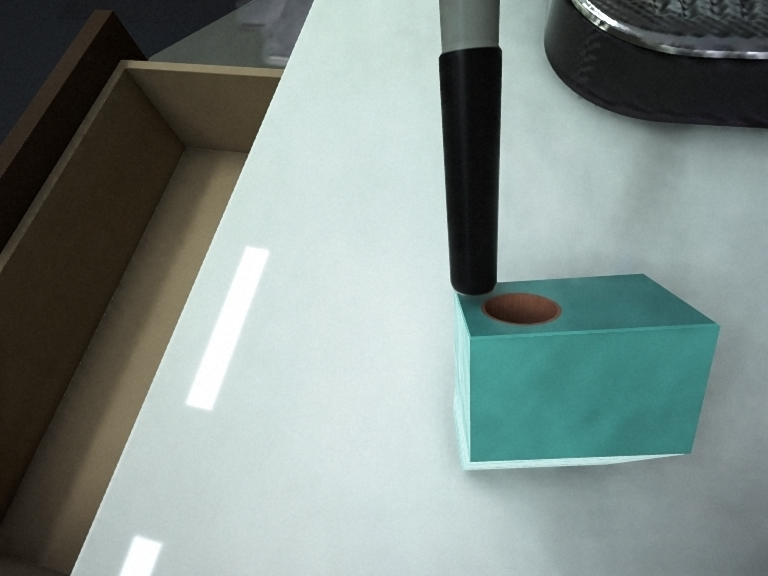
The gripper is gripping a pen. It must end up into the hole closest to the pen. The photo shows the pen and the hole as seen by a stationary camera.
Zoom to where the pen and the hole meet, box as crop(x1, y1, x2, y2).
crop(340, 120, 600, 380)
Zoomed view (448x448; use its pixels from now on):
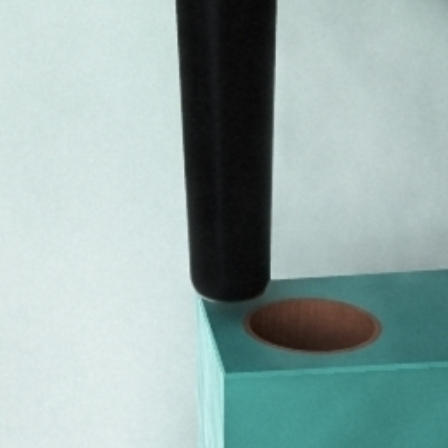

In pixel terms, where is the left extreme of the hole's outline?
(249, 322)

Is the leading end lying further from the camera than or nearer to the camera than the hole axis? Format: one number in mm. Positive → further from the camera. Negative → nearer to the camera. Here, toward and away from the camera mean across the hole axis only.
5

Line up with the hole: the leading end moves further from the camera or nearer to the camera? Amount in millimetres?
5 mm nearer

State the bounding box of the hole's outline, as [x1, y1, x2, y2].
[249, 300, 375, 351]

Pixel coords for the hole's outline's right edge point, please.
(374, 325)

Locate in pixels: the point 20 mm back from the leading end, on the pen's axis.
(227, 155)

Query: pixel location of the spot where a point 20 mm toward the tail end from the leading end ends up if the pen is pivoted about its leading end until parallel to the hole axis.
(229, 156)

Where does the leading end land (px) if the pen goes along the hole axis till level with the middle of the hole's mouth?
(230, 306)

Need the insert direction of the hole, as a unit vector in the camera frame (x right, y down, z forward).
[0.08, 0.92, 0.38]

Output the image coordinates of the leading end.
(230, 296)

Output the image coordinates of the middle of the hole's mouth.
(310, 323)

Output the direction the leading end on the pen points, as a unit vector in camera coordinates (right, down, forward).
[0.09, 0.93, 0.36]

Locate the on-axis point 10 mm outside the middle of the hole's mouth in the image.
(313, 252)
